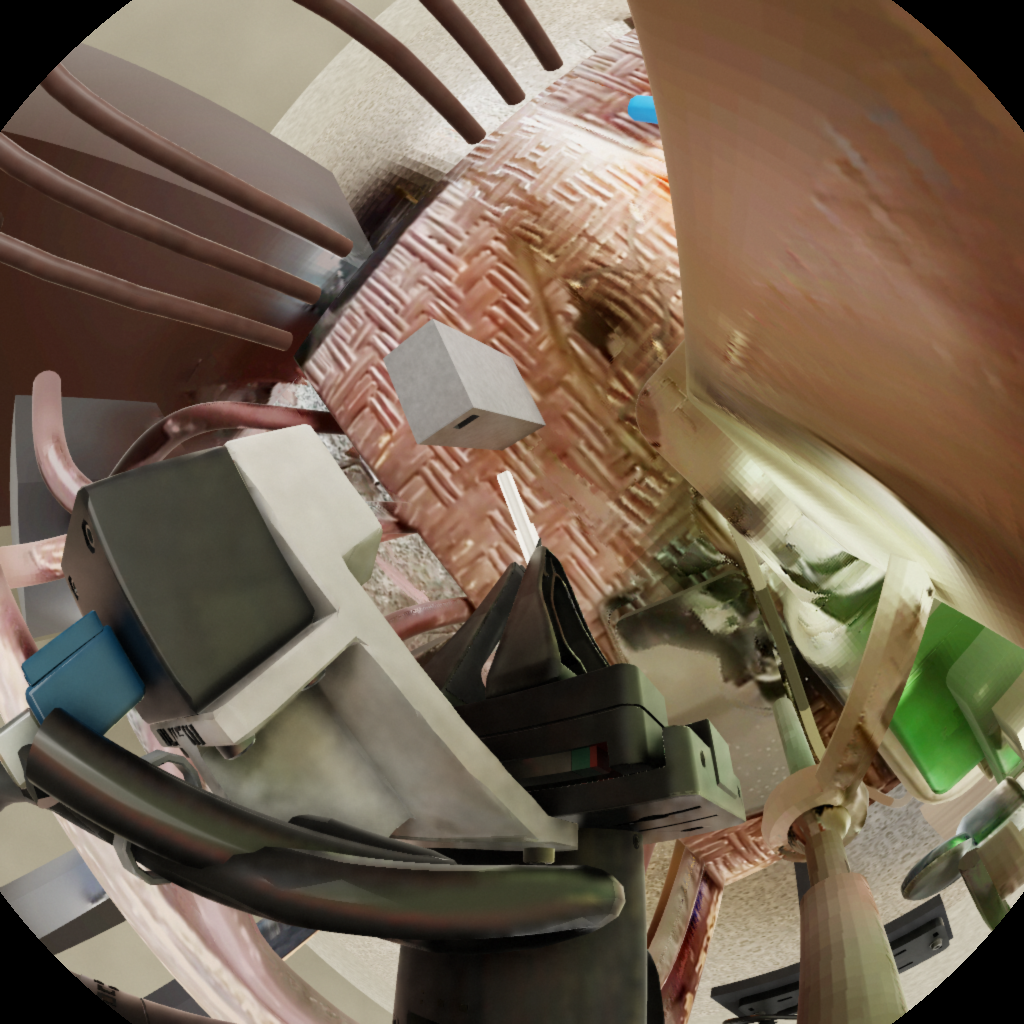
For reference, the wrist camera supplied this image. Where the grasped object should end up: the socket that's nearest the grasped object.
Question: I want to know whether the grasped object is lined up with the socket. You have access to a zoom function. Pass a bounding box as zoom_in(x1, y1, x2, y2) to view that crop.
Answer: zoom_in(410, 400, 580, 570)
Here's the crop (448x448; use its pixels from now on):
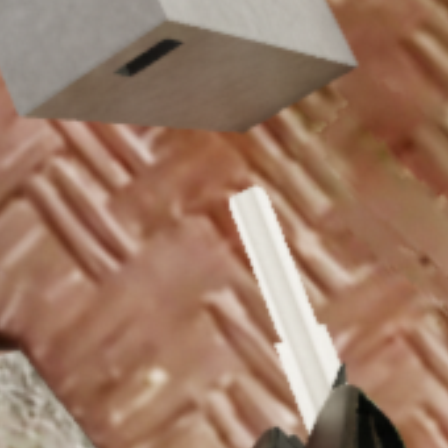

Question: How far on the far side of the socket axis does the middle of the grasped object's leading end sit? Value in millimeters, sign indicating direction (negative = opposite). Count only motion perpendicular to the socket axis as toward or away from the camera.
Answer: 4

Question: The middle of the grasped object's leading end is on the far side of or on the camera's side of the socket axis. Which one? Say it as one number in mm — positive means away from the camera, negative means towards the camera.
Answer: 4

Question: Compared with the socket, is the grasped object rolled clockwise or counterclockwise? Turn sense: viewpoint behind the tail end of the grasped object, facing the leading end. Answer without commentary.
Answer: clockwise

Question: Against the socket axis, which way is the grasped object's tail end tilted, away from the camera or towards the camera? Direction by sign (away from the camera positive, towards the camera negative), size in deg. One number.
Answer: -8

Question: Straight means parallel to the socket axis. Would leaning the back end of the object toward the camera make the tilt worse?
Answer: Yes
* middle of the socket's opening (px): [148, 57]
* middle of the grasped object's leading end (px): [245, 193]
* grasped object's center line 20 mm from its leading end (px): [290, 311]
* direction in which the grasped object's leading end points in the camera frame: [-0.35, -0.91, 0.23]
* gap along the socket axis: 25 mm
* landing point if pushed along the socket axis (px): [180, 52]
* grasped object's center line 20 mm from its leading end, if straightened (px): [299, 310]
